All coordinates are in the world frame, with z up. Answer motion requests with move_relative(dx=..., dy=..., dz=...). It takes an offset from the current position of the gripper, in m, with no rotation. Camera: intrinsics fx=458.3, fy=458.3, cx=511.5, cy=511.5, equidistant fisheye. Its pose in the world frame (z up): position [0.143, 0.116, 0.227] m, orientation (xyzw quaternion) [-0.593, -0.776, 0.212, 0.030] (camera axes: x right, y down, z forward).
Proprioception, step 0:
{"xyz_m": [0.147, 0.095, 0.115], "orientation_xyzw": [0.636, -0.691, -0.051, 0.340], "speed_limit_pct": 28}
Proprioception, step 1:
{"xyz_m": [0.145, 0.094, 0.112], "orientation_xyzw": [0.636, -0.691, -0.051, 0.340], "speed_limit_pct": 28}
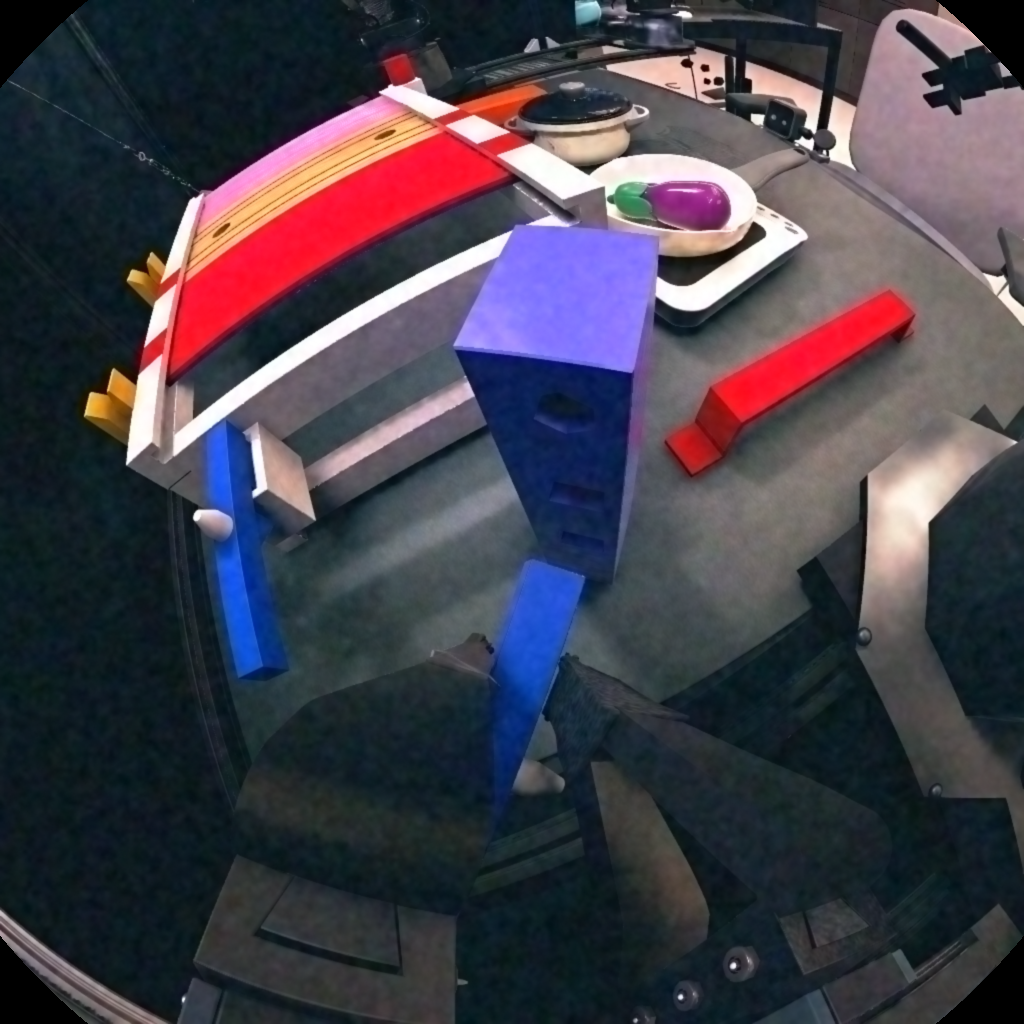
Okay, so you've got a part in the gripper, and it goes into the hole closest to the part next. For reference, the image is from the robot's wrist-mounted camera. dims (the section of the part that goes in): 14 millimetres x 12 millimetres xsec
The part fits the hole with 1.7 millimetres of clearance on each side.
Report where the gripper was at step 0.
[0.147, 0.095, 0.115]
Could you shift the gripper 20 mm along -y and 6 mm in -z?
move_relative(dx=0.000, dy=-0.020, dz=-0.006)
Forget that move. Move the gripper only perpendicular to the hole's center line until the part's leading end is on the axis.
move_relative(dx=0.000, dy=-0.002, dz=-0.010)
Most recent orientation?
[0.636, -0.691, -0.051, 0.340]
